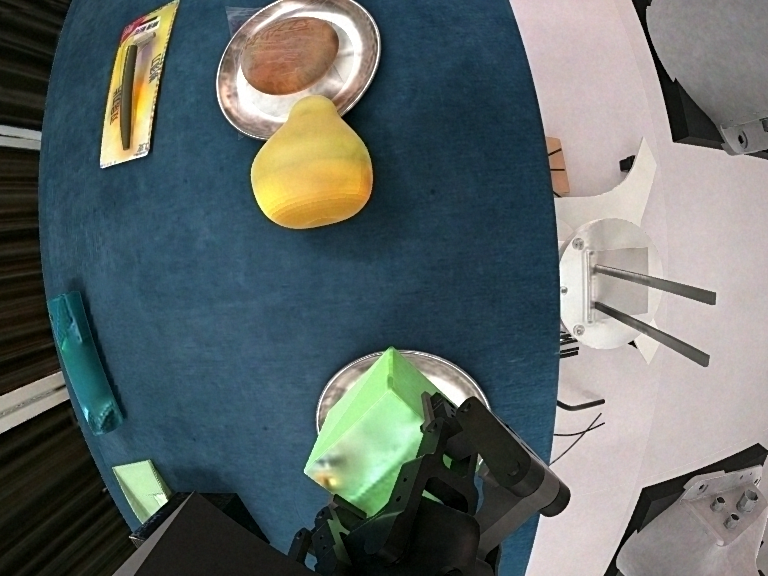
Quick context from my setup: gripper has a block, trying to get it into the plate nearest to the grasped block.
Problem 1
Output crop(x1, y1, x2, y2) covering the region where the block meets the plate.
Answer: crop(210, 200, 580, 570)
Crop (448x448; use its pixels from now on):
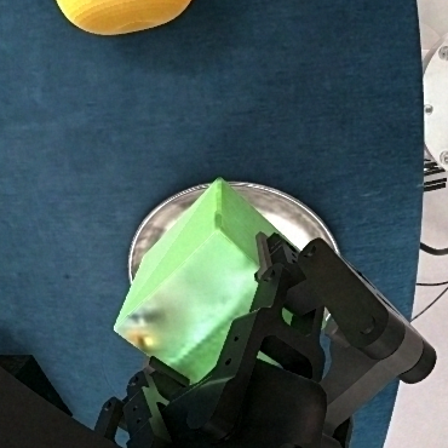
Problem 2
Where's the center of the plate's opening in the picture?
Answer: (233,283)
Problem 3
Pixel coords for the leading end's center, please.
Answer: (223,255)
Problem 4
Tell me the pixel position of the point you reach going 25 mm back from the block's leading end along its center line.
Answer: (224,278)
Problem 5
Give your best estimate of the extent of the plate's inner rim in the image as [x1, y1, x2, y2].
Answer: [131, 186, 339, 358]
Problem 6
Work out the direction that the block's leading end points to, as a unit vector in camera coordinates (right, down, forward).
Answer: [0.01, -0.15, 0.99]
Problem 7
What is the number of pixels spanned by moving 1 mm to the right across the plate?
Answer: 1.6
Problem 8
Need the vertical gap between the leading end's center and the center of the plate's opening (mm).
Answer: 16.3
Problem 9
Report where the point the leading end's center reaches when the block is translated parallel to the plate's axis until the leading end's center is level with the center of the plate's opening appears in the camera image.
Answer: (226,242)
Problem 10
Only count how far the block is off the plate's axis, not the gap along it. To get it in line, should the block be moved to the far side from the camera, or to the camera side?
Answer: To the far side from the camera, 28.5 mm.
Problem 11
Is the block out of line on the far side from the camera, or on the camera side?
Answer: On the camera side, 28.5 mm.
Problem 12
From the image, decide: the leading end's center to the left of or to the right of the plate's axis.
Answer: Left
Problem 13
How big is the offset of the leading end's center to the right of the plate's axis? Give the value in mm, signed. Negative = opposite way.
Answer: -9.2
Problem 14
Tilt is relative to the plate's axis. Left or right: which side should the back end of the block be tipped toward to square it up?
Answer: Left
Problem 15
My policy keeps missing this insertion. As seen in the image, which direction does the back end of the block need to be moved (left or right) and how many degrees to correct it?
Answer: Left, 7 degrees
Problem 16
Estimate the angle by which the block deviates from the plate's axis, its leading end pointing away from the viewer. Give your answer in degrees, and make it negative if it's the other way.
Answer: 2
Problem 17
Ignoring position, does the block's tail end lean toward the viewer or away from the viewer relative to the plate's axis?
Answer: Toward
